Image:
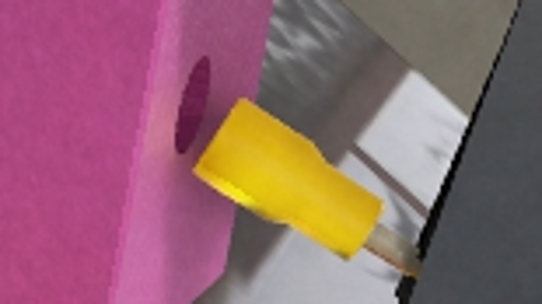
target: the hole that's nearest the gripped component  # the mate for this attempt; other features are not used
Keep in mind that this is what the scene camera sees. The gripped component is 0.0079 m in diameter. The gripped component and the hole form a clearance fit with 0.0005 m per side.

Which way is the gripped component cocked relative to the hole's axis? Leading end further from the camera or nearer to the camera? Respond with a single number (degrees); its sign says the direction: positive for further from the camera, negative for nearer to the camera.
-14
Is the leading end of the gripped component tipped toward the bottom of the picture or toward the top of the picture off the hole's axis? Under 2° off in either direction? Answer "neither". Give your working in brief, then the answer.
Leading end at [216, 134]
20 mm back along its center line: [408, 259]
If it were straight, that would be at [433, 192]
The difference has a component of 71.9 px toward the bottom of the picture
At about 11.57 px/mm, that's 71.9 / 11.57 = 6.2 mm
Its rear end leans asin(6.2 / 20) = 18° that way, so its leading end points toward the top of the picture
Answer: up
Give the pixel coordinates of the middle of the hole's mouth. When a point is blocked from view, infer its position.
[192, 105]
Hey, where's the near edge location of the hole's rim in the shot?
[180, 102]
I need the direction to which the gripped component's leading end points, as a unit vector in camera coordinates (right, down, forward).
[-0.84, -0.54, 0.05]
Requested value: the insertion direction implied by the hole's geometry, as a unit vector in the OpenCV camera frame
[-0.94, -0.23, 0.26]
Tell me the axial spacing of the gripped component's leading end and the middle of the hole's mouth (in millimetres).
2.7
